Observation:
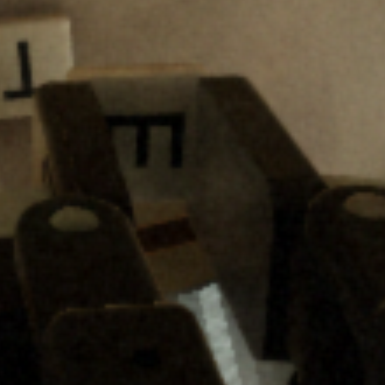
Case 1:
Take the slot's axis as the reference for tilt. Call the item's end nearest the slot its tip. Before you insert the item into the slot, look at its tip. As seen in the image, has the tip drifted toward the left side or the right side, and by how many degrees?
The left side, 15 degrees

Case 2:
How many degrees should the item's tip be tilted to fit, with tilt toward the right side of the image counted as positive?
15°

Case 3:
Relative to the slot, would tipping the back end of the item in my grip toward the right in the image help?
No

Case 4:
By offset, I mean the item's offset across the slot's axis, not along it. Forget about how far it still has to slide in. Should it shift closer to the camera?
No

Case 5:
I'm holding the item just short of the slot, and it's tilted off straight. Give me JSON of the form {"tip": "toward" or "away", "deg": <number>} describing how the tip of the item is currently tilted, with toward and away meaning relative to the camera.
{"tip": "away", "deg": 7}

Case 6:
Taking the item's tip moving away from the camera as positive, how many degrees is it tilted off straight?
7°

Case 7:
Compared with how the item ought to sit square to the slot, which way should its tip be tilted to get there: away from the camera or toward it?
Toward it
